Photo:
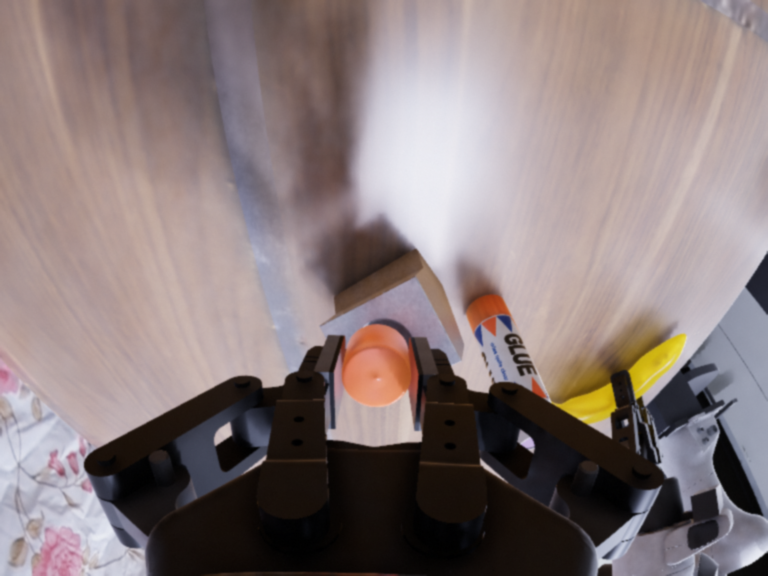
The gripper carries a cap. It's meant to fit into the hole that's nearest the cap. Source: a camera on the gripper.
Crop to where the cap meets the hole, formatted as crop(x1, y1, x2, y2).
crop(310, 280, 440, 410)
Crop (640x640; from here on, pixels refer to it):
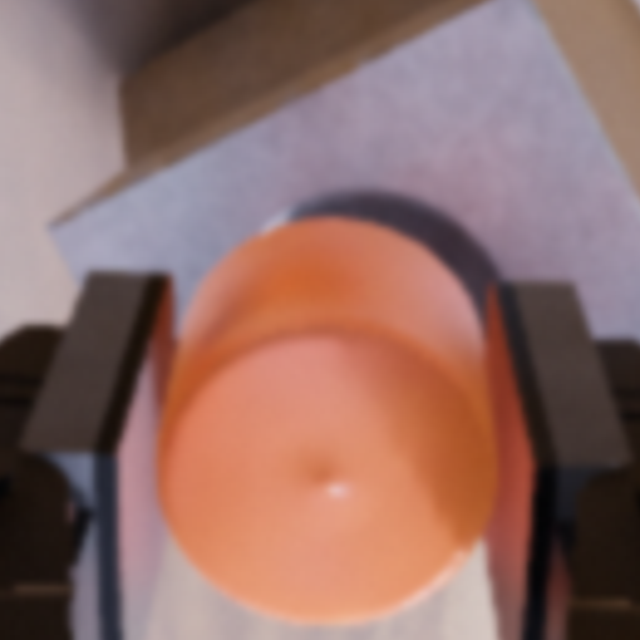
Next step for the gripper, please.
Tilt the cap's rear end 14.6° to the left, pivoting on its leading end. Shift the cap 2.1 mm toward the bottom of the picture. Then slide it straight in.
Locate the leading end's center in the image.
(331,364)
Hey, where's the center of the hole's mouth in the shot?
(371,330)
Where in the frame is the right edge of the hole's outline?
(517,342)
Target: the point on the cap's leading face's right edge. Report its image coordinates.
(485,364)
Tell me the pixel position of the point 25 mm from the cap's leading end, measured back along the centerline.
(325,484)
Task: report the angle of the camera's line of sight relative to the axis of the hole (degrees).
25.0°
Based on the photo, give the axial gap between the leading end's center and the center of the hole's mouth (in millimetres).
14.5 mm
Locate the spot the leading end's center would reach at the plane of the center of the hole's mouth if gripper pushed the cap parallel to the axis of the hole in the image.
(372,309)
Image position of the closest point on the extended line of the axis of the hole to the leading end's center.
(331,386)
